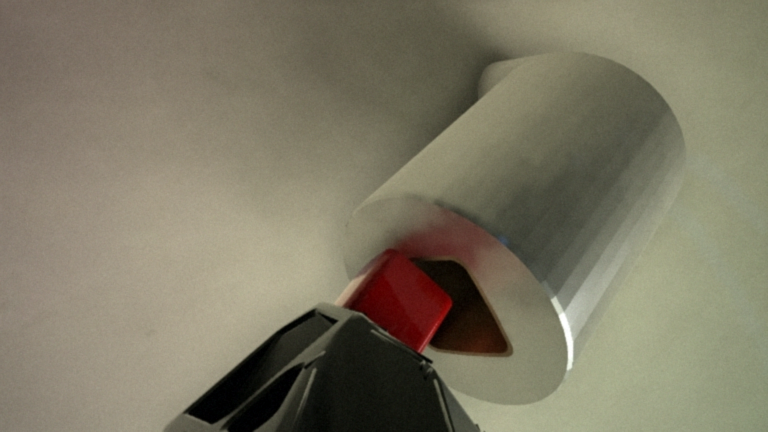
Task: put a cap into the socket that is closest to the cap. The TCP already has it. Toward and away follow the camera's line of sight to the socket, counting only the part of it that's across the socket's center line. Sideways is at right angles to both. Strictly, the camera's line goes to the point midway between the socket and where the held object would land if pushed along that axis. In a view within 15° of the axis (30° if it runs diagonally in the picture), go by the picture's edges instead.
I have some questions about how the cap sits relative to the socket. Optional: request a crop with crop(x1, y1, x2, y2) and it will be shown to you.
crop(250, 50, 570, 370)
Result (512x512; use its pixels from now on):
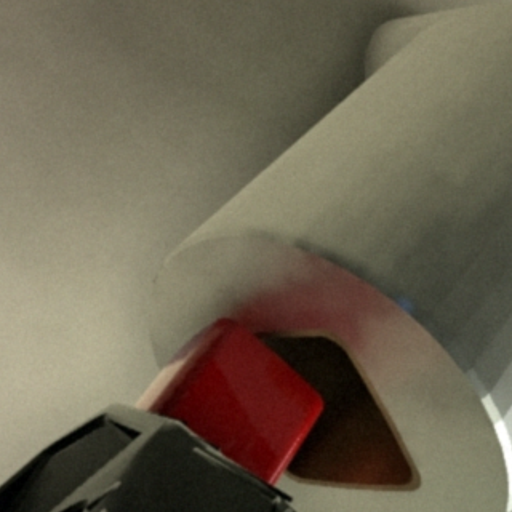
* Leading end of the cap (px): (247, 378)
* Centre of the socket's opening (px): (310, 412)
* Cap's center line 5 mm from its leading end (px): (215, 423)
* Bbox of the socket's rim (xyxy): [206, 332, 423, 488]
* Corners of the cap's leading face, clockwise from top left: (169, 354), (226, 308), (334, 404), (266, 440)
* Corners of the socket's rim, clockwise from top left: (206, 343), (337, 332), (423, 488), (287, 479)
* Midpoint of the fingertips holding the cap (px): (151, 499)
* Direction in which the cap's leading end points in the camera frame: [0.52, -0.64, 0.57]
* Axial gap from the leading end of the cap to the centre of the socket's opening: 1.2 mm
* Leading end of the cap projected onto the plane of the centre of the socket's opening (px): (256, 368)
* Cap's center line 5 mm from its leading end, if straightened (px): (210, 418)
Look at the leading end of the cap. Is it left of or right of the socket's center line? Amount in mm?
5.5 mm left
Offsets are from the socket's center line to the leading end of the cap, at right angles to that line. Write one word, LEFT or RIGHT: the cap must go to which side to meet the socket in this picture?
RIGHT
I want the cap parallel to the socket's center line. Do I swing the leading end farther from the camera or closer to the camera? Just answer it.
Farther
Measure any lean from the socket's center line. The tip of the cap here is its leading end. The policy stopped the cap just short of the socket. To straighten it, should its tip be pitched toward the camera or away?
Its tip should be pitched away from the camera.
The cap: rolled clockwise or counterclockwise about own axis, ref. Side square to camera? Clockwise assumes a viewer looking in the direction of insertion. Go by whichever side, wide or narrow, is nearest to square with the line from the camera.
Clockwise
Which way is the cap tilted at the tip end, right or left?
Left
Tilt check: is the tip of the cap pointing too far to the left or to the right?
left
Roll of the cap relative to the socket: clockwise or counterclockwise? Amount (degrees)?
21° counterclockwise
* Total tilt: 7°
